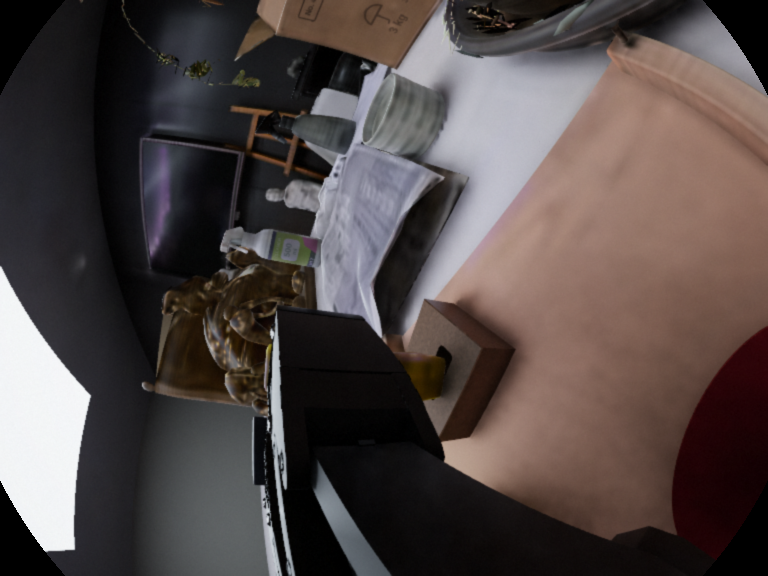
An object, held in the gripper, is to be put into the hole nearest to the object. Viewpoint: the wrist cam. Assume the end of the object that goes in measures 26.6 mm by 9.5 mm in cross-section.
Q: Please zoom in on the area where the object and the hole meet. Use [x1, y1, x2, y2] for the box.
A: [370, 320, 490, 440]
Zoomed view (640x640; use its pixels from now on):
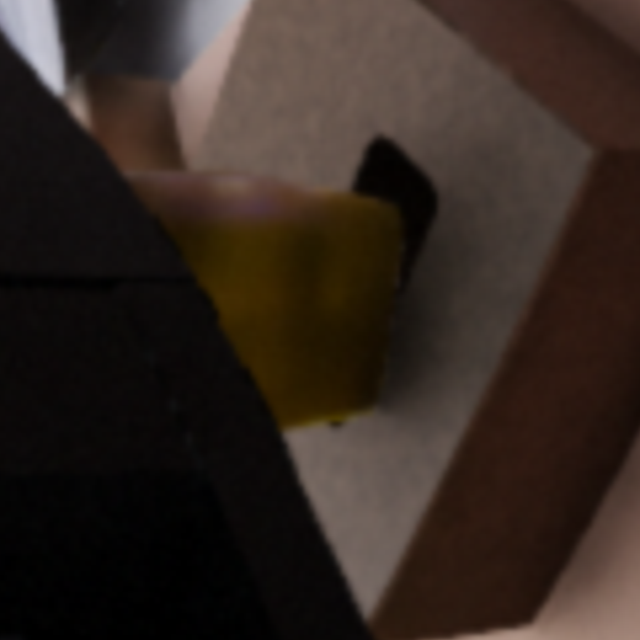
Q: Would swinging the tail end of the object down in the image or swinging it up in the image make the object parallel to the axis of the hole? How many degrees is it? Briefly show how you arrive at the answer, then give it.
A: Leading end at (377, 306)
10 mm back along its center line: (293, 306)
If it were straight, that would be at (296, 306)
The difference has a component of 0.8 px down in the image
At about 9.92 px/mm, that's 0.8 / 9.92 = 0.1 mm
Its tail end leans asin(0.1 / 10) = 1° that way, so its leading end points up in the image
Answer: Up, 1 degree
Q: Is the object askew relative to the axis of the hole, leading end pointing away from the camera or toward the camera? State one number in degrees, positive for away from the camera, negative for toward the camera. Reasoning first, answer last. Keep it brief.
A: Leading end at (377, 306)
10 mm back along its center line: (293, 306)
If it were straight, that would be at (296, 306)
The difference has a component of 3.1 px away from the camera
At about 5.51 px/mm, that's 3.1 / 5.51 = 0.6 mm
Its tail end leans asin(0.6 / 10) = 3° that way, so its leading end points toward the camera
Answer: -3
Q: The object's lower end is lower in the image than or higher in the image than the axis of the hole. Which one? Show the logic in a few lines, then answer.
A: Leading end at (377, 306), hole at (357, 284)
Gap along the axis ≈ 0.8 mm
Pushed straight in, it lands at (383, 306)
Its miss has a component of 22.2 px down in the image
Scale that way ≈ 9.49 px/mm
Offset = 22.2 / 9.49 = 2.3 mm
Answer: Lower
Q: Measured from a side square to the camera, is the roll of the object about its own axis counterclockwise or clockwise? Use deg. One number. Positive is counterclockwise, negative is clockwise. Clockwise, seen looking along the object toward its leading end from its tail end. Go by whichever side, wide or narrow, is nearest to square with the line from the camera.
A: -13
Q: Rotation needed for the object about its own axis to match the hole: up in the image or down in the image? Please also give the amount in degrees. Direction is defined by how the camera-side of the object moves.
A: Down, 22 degrees
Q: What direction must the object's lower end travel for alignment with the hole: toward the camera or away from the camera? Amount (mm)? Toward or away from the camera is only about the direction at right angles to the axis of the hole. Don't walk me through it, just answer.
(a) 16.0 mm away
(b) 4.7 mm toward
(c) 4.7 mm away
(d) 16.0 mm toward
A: c
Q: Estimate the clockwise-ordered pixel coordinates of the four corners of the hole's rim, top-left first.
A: (376, 123), (444, 193), (337, 439), (280, 361)
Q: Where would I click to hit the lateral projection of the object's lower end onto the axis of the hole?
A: (351, 283)
